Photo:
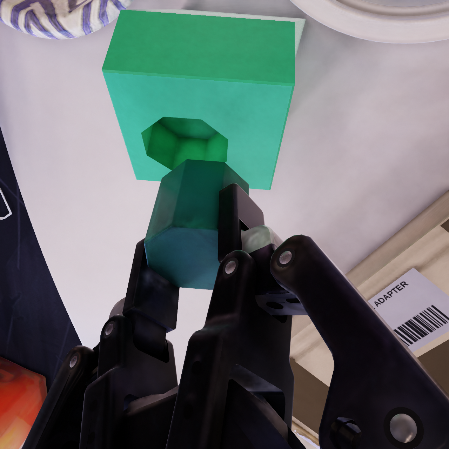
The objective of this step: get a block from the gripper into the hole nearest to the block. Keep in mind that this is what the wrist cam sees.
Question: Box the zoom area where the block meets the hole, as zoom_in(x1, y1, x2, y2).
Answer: zoom_in(100, 20, 380, 300)
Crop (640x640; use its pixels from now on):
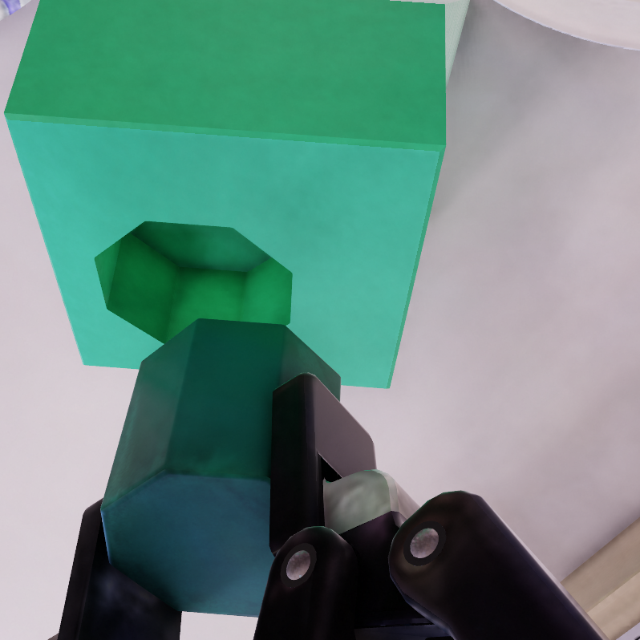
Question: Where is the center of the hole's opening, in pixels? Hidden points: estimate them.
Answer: (195, 291)
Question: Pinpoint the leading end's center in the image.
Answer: (240, 398)
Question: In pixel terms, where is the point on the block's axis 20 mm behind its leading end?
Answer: (229, 470)
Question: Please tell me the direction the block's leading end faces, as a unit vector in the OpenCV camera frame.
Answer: [0.07, -0.72, 0.69]
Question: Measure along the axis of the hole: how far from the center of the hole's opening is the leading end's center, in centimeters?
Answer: 2.5 cm
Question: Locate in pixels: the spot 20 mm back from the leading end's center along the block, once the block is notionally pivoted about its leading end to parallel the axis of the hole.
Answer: (230, 487)
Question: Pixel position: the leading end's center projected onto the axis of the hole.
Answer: (180, 389)
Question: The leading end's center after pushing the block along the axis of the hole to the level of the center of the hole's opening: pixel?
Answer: (252, 300)
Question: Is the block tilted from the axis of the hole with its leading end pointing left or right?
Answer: right
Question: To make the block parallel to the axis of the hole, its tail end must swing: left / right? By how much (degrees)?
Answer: right, 2 deg
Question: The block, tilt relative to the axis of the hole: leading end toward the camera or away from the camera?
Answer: away
